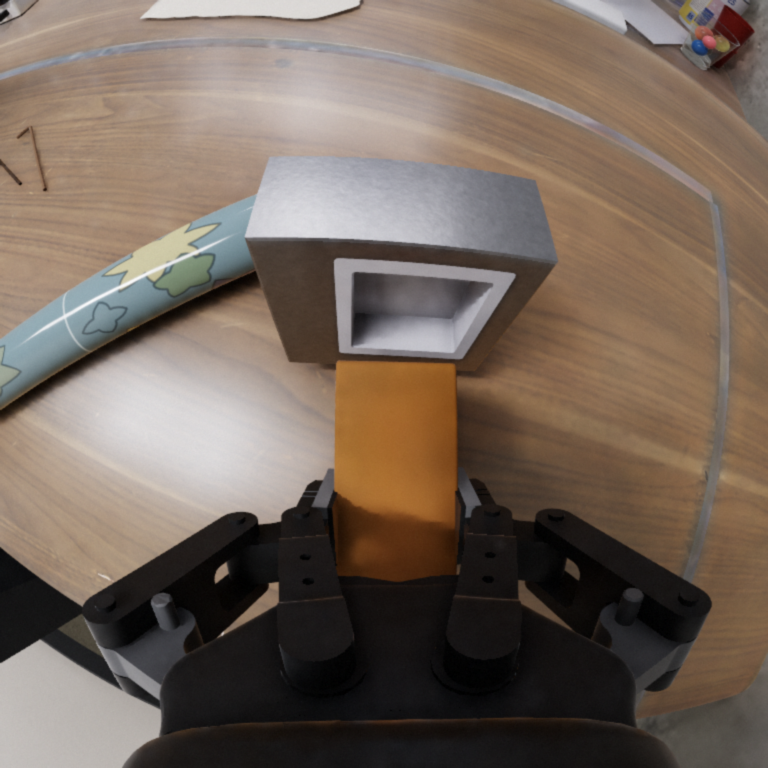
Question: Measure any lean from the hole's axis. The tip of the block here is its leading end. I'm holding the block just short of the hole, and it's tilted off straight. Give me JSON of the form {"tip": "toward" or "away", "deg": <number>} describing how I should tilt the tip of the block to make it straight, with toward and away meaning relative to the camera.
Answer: {"tip": "away", "deg": 10}
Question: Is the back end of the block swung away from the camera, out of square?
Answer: Yes
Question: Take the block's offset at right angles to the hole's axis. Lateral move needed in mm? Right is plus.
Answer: 6.5 mm
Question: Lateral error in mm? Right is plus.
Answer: -6.5 mm
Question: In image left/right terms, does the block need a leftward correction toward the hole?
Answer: No
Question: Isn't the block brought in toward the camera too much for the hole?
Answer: No
